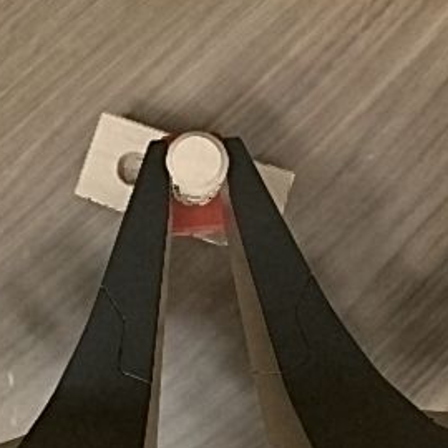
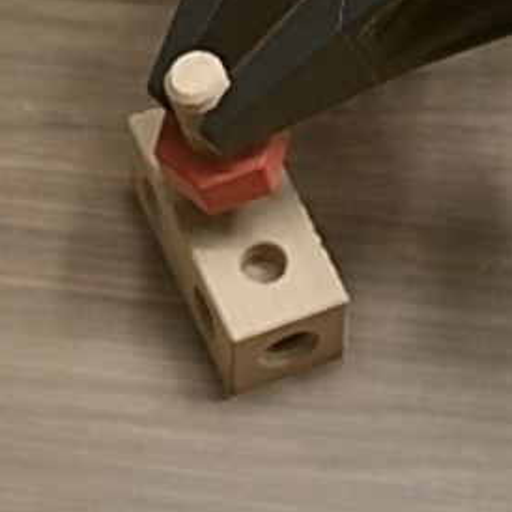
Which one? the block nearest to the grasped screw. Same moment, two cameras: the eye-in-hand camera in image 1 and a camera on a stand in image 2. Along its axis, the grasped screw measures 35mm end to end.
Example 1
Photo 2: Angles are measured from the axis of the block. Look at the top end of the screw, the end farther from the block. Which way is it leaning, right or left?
Left

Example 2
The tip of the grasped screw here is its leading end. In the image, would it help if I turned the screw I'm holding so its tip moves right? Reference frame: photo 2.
No

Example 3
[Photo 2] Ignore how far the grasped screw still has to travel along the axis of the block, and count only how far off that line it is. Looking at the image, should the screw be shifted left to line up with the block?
No

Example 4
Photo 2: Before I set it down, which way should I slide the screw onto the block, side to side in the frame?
Right

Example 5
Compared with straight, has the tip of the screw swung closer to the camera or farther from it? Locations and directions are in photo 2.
farther

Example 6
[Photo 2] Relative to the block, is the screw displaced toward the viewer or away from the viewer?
Away from the viewer
